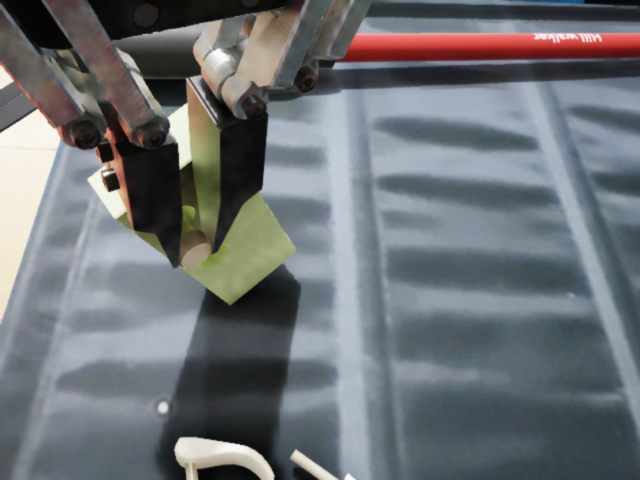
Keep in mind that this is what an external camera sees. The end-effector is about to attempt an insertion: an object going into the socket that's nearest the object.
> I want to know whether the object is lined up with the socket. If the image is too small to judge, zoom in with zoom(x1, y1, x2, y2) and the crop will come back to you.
zoom(130, 180, 230, 280)
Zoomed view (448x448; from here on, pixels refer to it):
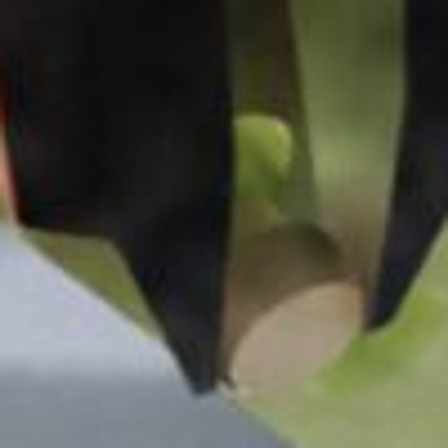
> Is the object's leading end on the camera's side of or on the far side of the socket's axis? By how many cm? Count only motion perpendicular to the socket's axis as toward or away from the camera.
0.35 cm to the far side
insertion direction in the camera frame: [-0.61, -0.70, 0.38]
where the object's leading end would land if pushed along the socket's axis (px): (209, 217)
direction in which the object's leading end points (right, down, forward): [-0.60, -0.69, 0.40]
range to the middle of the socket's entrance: 18.7 cm
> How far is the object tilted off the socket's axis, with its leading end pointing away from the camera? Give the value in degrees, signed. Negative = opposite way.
1
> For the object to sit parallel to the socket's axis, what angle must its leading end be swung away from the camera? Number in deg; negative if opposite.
-1
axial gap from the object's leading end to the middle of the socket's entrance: 0.23 cm
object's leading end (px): (225, 239)
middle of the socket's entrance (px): (207, 185)
